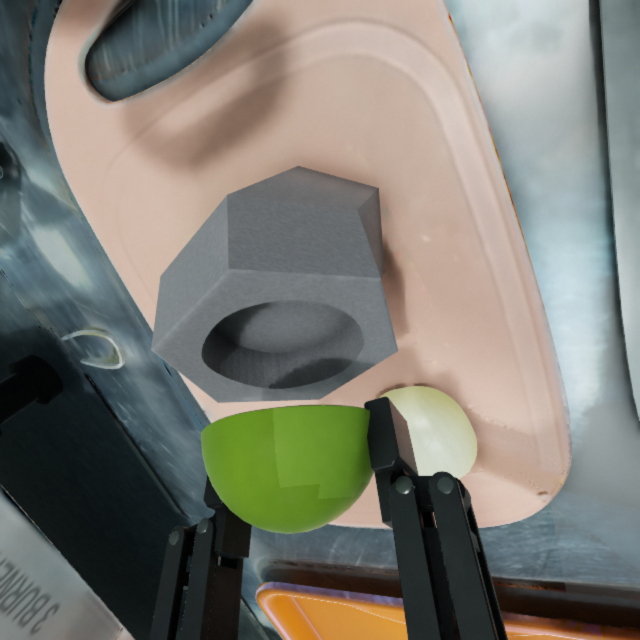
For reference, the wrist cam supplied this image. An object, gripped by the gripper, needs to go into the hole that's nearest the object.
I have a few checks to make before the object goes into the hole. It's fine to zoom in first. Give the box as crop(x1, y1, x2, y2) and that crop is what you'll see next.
crop(80, 210, 410, 540)
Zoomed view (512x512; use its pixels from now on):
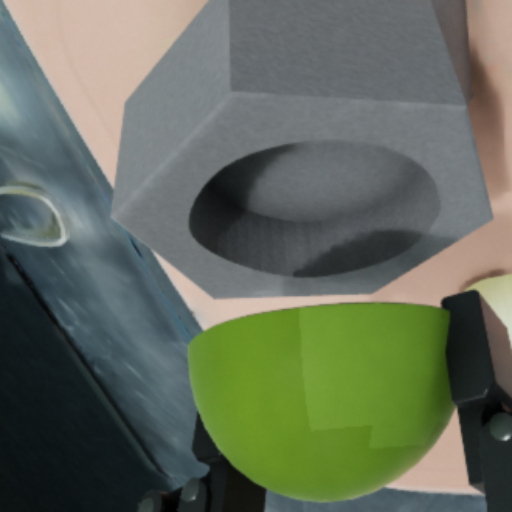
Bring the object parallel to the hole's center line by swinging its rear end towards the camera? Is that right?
yes
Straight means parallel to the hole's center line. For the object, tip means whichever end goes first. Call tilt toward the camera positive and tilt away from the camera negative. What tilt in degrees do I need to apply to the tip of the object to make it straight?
-11°
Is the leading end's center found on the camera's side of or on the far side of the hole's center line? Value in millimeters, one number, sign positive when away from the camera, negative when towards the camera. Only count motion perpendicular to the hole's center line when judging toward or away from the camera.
2
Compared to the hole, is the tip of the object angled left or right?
Right.
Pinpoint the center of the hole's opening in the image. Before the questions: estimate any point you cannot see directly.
[319, 219]
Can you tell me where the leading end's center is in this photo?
[332, 337]
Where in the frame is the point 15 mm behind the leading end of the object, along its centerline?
[337, 416]
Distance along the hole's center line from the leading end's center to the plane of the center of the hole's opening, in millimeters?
27 mm
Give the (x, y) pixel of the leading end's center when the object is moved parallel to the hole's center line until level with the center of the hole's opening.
[318, 225]
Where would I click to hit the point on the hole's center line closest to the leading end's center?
[333, 332]
